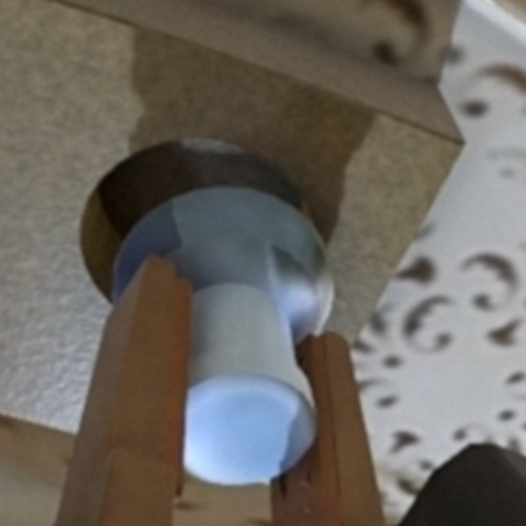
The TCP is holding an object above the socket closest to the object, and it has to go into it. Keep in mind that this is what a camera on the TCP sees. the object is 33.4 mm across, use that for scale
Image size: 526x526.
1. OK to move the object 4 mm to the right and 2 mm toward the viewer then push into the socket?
Not yet. That move goes the wrong way. Swing the object's rear end 5° to the left, pivoting on its leading end. Move the object 4 mm to the left and 2 mm toward the viewer. Then push it straight in.
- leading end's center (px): [221, 282]
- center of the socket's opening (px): [195, 245]
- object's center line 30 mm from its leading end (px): [237, 415]
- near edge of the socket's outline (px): [200, 138]
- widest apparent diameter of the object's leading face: 215 px
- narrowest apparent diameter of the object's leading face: 177 px
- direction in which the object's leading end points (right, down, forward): [-0.11, -0.57, 0.82]
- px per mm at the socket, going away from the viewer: 5.3
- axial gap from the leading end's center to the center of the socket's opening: 7 mm
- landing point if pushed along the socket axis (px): [222, 257]
